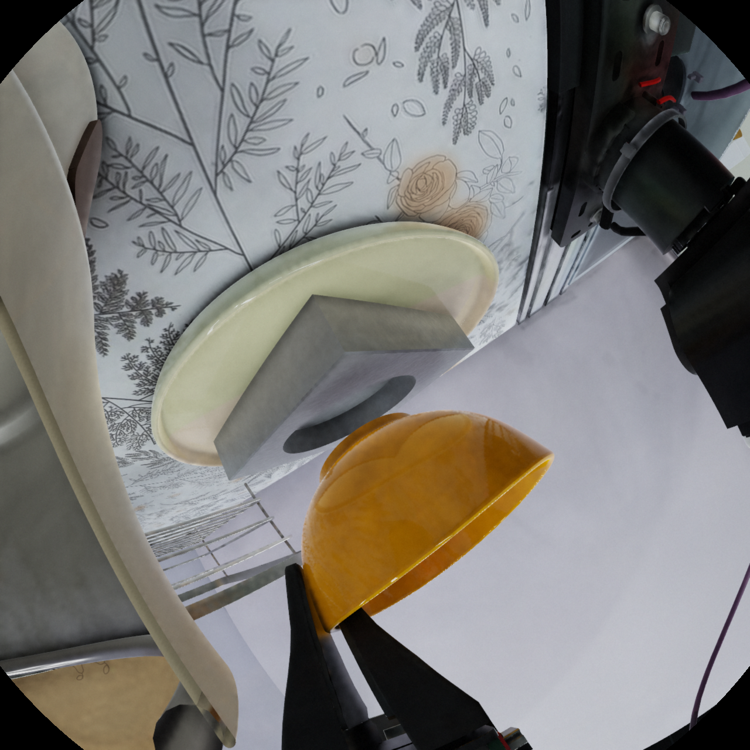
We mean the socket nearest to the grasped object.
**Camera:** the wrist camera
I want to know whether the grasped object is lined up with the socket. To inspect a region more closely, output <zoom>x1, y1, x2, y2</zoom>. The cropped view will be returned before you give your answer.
<zoom>120, 270, 510, 660</zoom>
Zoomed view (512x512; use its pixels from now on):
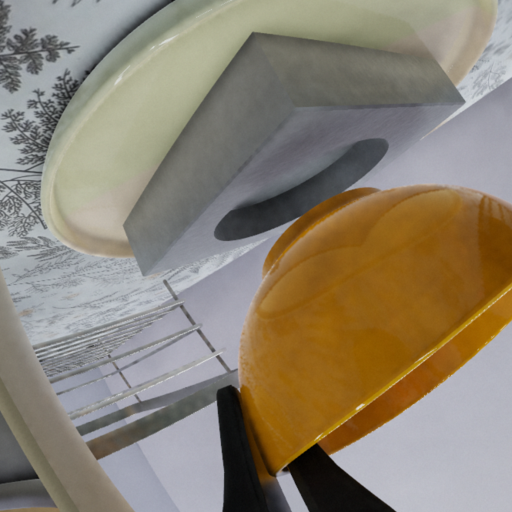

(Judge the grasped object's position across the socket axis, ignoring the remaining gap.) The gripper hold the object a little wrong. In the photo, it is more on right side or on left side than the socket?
Left side

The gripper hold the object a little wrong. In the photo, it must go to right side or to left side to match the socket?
Right side

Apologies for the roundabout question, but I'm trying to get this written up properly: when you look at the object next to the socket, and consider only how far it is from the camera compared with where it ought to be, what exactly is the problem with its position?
It's too close to the camera

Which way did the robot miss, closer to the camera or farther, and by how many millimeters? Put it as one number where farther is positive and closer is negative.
-30 mm

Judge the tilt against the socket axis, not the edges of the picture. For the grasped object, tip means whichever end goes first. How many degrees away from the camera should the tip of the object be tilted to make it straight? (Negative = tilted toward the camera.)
-21°

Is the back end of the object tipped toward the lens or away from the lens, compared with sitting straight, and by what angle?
Toward the lens, 21°
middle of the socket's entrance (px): (304, 194)
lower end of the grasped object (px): (329, 244)
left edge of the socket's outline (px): (219, 240)
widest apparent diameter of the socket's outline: 197 px
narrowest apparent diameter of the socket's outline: 46 px
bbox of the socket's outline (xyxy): [214, 138, 388, 240]
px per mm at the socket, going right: 2.3
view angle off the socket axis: 77°
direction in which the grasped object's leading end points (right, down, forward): [-0.55, -0.58, 0.60]
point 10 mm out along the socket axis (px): (315, 214)
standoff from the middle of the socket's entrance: 27 mm
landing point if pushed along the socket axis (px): (293, 179)
